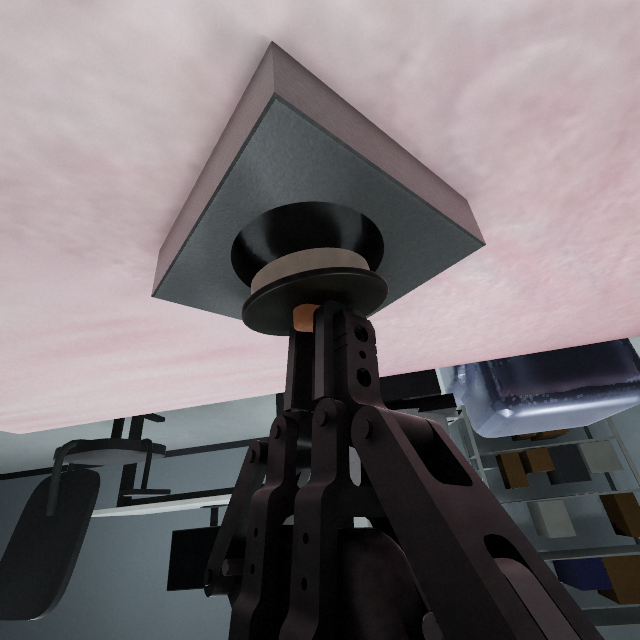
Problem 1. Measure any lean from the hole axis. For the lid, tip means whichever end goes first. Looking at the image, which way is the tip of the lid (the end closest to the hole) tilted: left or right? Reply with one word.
left

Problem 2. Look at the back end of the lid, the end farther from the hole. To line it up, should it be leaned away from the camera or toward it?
Toward it

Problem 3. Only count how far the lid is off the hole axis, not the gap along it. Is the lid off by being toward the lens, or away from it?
Away from the lens, 7.0 mm.
